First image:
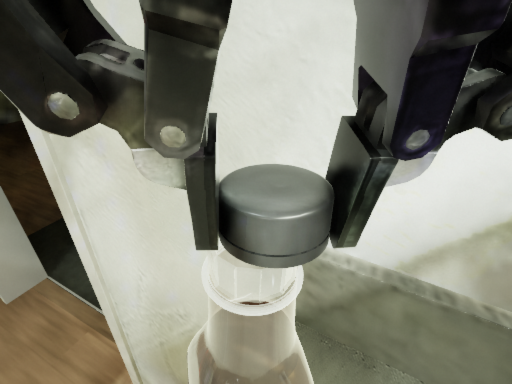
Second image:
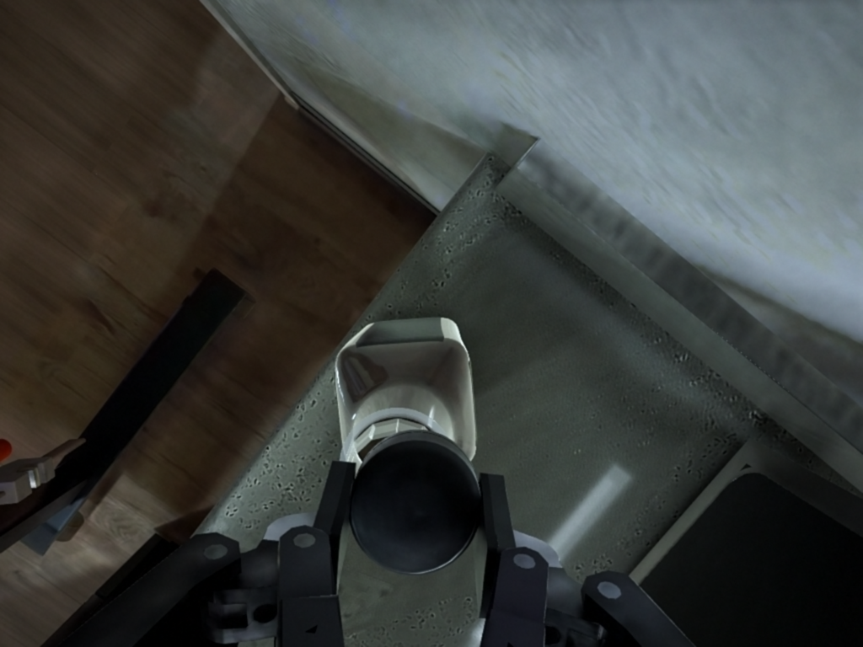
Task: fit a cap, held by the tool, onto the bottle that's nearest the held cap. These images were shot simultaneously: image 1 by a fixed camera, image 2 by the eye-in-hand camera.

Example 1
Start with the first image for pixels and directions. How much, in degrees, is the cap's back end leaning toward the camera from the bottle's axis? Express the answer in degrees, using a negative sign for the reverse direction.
-5
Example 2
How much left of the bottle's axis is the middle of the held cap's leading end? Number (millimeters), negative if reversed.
-6.8
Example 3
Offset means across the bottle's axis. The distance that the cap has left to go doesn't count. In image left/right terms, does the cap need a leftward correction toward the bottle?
Yes
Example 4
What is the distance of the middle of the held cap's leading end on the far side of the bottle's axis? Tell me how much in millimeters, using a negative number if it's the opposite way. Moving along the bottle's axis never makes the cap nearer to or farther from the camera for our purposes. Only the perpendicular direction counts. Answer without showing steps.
-0.2
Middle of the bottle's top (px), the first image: [253, 236]
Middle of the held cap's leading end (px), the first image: [273, 230]
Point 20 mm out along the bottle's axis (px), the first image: [255, 188]
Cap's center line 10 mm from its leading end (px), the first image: [275, 206]
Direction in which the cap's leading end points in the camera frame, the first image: [-0.03, 0.90, 0.44]
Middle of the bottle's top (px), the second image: [395, 482]
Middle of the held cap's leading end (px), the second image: [415, 491]
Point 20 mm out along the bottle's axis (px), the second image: [391, 507]
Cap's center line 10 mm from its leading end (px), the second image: [415, 501]
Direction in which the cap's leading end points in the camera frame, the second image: [-0.02, -0.01, 1.00]
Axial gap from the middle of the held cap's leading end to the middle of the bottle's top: 3.3 mm
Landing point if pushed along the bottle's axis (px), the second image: [416, 487]
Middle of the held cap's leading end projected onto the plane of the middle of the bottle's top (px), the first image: [272, 238]
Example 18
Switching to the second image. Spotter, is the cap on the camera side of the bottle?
No
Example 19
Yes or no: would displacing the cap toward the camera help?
Yes
